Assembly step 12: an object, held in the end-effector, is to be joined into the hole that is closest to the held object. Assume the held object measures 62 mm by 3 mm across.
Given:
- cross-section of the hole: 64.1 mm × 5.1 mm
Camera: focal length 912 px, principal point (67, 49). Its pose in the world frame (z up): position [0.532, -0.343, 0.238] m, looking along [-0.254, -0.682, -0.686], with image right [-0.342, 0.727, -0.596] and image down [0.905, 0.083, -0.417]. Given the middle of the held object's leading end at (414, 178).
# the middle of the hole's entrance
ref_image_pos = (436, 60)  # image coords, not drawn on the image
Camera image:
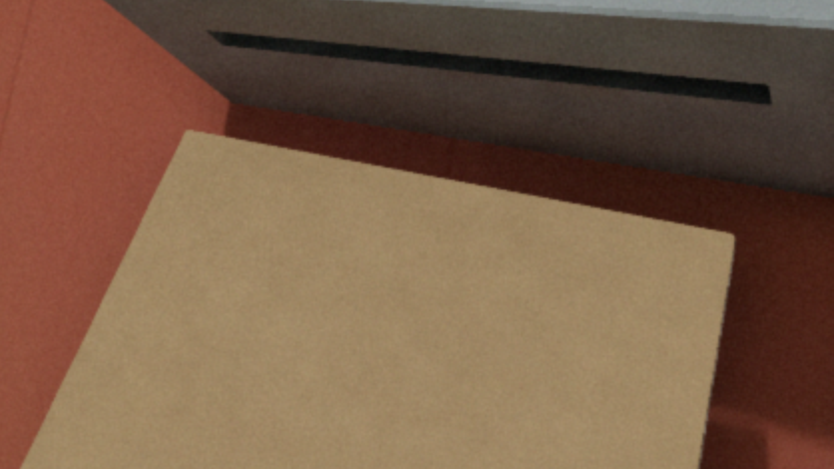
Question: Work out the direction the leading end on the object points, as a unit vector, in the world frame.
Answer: [-0.97, -0.03, -0.24]
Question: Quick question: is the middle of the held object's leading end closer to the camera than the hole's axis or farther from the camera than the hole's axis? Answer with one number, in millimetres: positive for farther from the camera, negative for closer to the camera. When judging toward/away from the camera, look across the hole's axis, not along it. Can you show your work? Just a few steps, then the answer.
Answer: Leading end at (414, 178), hole at (436, 60)
Gap along the axis ≈ 14.1 mm
Pushed straight in, it lands at (443, 70)
Its miss has a component of 7.6 px farther from the camera
Scale that way ≈ 2.86 px/mm
Offset = 7.6 / 2.86 = 2.7 mm
Final answer: 2.7
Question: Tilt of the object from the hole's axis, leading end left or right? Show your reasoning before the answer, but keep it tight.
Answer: Leading end at (414, 178)
30 mm back along its center line: (329, 419)
If it were straight, that would be at (344, 433)
The difference has a component of 17.5 px left
At about 10.07 px/mm, that's 17.5 / 10.07 = 1.7 mm
Its back end leans asin(1.7 / 30) = 3° that way, so its leading end points right
Final answer: Right
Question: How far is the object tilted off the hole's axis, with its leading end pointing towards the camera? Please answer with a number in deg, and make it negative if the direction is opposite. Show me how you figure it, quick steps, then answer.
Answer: If it were straight, the object would be seen about 77° from end-on
It's seen about 63° from end-on
Its back end leans 77 - 63 = 14° closer to the camera, so its leading end points farther from the camera
Final answer: -14
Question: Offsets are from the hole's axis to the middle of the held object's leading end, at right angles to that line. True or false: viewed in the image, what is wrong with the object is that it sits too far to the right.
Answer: True
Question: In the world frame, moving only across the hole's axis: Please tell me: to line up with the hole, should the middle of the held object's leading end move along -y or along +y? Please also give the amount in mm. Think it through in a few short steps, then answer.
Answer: Move right ≈ -1.0 mm, along [0.01, 0.92, -0.38]
Move farther from the camera ≈ -2.7 mm, along [0.00, -0.38, -0.92]
y: -1.0 × 0.92 + -2.7 × -0.38 = 0.1 mm
Final answer: 0.1 mm +y
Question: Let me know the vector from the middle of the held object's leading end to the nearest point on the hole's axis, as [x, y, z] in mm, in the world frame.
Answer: [0.0, 0.1, 2.8]
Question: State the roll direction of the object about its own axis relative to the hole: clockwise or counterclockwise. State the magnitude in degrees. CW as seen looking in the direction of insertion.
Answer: 4 degrees clockwise
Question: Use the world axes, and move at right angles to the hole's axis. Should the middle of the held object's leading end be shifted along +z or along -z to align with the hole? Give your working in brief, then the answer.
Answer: Move right ≈ -1.0 mm, along [0.01, 0.92, -0.38]
Move farther from the camera ≈ -2.7 mm, along [0.00, -0.38, -0.92]
z: -1.0 × -0.38 + -2.7 × -0.92 = 2.9 mm
Final answer: +z
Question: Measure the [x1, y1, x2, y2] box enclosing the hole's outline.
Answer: [205, 30, 772, 105]
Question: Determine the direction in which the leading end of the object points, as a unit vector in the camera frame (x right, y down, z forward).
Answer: [0.46, -0.78, 0.43]
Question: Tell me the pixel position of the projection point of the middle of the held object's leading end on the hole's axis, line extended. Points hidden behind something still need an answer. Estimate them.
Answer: (406, 170)
